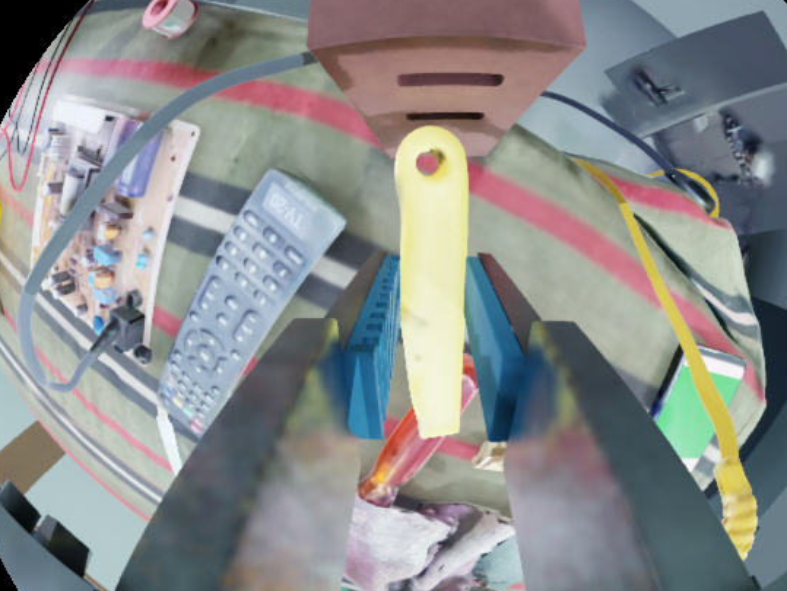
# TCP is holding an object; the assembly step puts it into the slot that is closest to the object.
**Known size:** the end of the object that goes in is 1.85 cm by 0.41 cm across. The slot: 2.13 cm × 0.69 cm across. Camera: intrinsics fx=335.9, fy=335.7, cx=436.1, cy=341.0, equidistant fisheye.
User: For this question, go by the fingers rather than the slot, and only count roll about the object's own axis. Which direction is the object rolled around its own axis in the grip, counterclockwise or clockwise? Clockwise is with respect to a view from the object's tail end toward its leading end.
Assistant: Clockwise

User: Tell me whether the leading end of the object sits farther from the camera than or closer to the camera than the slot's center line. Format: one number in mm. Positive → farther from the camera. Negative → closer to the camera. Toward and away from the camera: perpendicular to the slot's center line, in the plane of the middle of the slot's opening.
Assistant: -8.1

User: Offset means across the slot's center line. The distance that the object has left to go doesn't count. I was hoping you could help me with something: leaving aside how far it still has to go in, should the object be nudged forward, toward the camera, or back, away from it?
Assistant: back

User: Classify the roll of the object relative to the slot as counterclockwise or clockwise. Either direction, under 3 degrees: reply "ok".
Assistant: Clockwise

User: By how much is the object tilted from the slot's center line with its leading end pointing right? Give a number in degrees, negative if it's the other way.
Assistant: 1
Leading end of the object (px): [431, 126]
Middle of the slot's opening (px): [445, 115]
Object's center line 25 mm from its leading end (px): [433, 222]
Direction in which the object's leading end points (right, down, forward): [-0.02, -0.93, -0.37]
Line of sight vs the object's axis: 75 degrees
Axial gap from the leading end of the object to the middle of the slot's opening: 5.5 mm
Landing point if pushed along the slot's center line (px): [431, 107]
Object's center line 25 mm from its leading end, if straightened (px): [434, 222]
